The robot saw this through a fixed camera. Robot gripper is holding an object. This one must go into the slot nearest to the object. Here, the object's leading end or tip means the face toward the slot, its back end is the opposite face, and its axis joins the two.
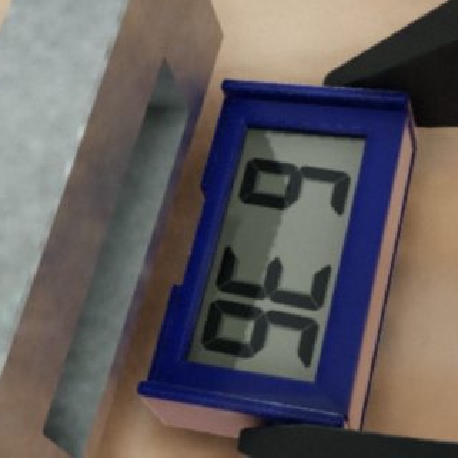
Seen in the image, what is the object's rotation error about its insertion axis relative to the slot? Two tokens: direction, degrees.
clockwise 3
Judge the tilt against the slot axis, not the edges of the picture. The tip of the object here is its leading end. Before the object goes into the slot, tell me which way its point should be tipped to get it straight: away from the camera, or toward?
Toward
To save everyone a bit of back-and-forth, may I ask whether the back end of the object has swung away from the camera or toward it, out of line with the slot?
Toward
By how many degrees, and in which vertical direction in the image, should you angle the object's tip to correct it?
3° up
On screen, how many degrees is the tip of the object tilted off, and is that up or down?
3°, down
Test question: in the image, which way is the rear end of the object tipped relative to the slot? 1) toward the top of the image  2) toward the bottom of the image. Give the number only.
1
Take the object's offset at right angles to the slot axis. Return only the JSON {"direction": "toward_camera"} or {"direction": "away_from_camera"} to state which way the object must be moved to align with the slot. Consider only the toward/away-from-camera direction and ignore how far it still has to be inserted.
{"direction": "toward_camera"}
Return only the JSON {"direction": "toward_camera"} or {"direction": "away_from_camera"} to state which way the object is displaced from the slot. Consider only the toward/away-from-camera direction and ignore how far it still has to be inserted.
{"direction": "away_from_camera"}
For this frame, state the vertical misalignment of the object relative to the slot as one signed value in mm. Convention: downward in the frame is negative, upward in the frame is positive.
+4 mm
